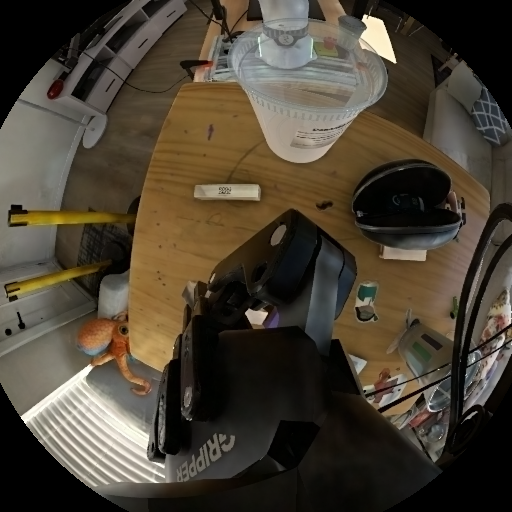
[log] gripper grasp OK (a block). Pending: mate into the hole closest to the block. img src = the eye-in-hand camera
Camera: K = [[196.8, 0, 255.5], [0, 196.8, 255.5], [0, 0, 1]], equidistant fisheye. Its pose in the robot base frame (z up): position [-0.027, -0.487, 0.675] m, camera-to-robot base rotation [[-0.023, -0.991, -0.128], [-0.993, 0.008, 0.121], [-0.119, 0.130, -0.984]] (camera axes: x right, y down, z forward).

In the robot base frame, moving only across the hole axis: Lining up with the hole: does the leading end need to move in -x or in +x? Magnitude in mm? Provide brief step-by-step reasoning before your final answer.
Move down in the image ≈ -7.7 mm, along [-0.89, 0.20, 0.40]
Move away from the camera ≈ 3.0 mm, along [-0.18, 0.66, -0.73]
x: -7.7 × -0.89 + 3.0 × -0.18 = 6.3 mm
Answer: +x, 6.3 mm

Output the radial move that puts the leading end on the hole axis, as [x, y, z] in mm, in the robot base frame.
[6.3, 0.4, -5.3]

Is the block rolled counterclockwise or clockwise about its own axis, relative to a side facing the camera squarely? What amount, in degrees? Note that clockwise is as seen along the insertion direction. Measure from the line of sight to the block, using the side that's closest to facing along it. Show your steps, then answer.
Across its leading end, its midline runs from (253, 318) to (260, 306)
Square to the camera, that would run from (255, 319) to (258, 305)
So it's rolled about 23° clockwise
Answer: Clockwise, 23°

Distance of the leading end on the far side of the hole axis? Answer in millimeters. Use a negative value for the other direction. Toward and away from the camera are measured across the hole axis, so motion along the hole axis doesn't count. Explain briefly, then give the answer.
Leading end at (257, 312), hole at (263, 306)
Gap along the axis ≈ 8.5 mm
Pushed straight in, it lands at (264, 313)
Its miss has a component of 1.9 px toward the camera
Scale that way ≈ 0.62 px/mm
Offset = 1.9 / 0.62 = 3.1 mm
Answer: -3.1

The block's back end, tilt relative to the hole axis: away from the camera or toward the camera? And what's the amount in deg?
Toward, 14°

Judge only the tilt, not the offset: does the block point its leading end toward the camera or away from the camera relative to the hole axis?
Away

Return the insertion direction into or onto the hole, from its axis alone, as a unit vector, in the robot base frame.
[-0.41, -0.72, -0.55]

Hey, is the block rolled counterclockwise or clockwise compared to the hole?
Counterclockwise

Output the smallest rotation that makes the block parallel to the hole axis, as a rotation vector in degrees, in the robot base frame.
[-12, 3, 6]

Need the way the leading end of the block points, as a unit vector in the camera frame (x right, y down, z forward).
[0.63, 0.35, 0.69]
